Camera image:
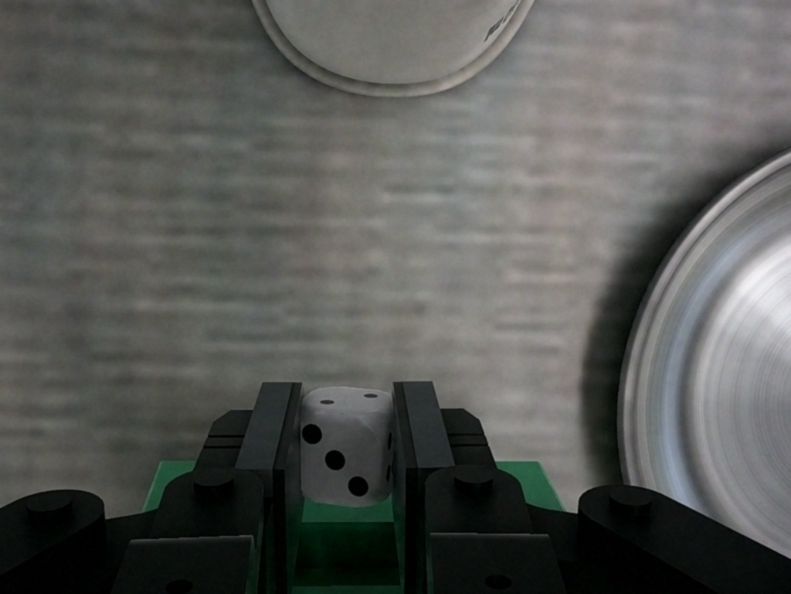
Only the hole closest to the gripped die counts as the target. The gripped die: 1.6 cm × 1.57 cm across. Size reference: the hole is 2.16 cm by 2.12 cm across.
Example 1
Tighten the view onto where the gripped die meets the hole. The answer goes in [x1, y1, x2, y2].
[190, 304, 480, 594]
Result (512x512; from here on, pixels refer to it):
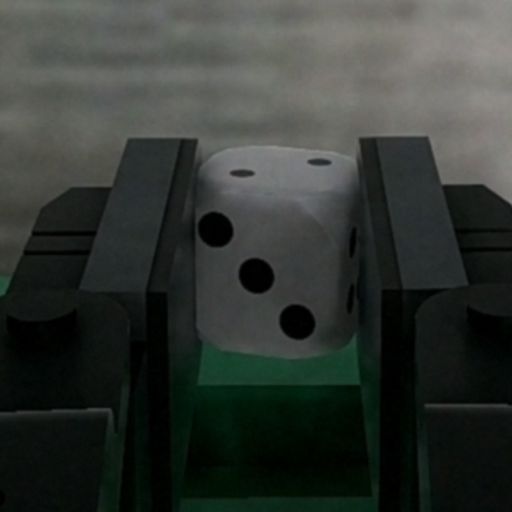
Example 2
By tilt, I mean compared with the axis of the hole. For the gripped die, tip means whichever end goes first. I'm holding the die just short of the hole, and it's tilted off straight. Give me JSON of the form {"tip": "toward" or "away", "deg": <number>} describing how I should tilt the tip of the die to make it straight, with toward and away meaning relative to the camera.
{"tip": "away", "deg": 4}
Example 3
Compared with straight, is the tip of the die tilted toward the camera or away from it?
The tip is tilted 4° toward the camera.
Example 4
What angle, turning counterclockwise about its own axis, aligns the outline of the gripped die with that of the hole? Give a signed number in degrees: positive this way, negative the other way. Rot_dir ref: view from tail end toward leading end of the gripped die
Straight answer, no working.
18
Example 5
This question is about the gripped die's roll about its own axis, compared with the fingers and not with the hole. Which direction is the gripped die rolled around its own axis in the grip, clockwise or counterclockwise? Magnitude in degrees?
15° clockwise
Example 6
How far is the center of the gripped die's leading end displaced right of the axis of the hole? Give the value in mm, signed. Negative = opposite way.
-0.4
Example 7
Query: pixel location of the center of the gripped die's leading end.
[277, 327]
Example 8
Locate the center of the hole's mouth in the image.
[277, 437]
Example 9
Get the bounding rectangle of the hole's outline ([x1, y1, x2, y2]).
[164, 384, 397, 498]
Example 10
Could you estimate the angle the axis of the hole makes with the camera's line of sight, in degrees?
60
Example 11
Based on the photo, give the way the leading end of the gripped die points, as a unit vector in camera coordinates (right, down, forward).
[-0.04, 0.98, 0.18]
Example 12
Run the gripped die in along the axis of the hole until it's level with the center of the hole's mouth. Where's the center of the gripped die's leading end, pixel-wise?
[273, 440]
